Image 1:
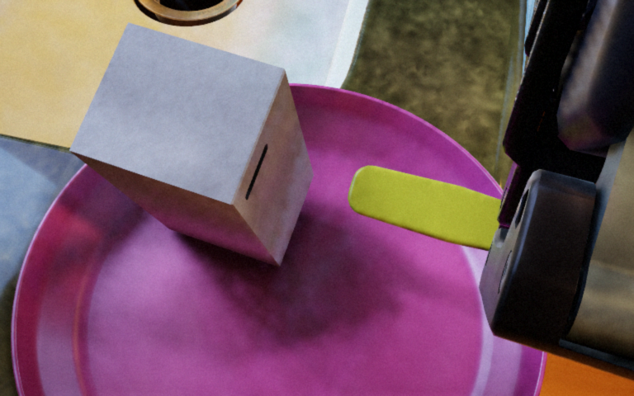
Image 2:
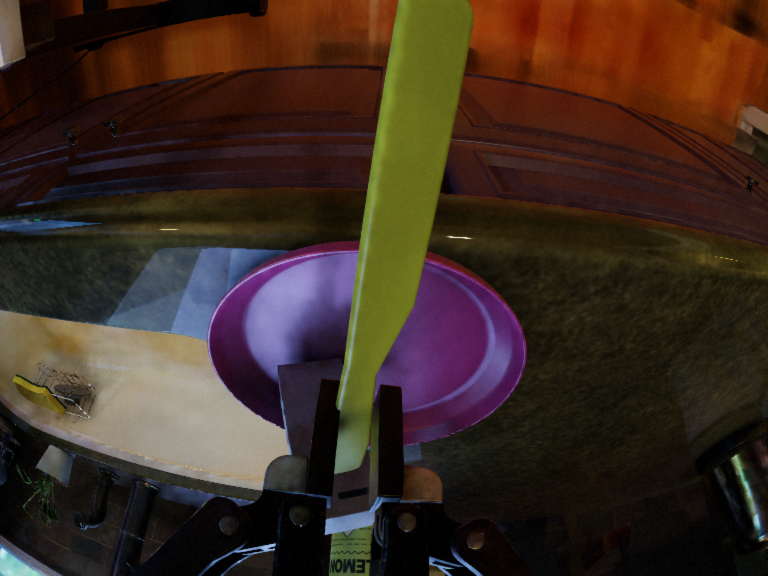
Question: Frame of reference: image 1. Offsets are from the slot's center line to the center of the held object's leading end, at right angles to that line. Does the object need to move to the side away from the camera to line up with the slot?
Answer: No
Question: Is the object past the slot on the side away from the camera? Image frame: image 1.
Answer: Yes
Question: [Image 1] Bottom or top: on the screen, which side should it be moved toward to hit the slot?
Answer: bottom
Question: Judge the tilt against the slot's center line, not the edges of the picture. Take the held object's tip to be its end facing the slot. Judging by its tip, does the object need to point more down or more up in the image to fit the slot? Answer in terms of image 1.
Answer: up
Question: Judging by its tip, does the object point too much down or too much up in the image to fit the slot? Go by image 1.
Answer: down
